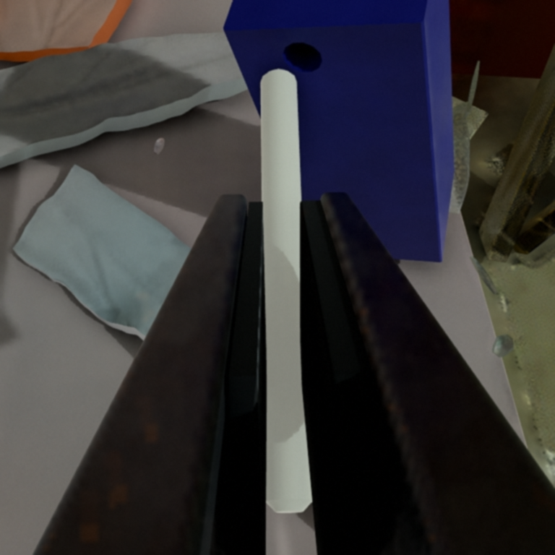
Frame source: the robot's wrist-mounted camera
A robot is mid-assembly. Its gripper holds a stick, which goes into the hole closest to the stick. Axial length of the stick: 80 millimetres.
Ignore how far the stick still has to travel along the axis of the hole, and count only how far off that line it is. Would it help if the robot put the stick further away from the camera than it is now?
No
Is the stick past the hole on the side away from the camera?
Yes
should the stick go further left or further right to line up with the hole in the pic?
further right
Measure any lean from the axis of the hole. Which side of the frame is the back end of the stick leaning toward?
Right
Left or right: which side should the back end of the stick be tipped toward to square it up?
Left
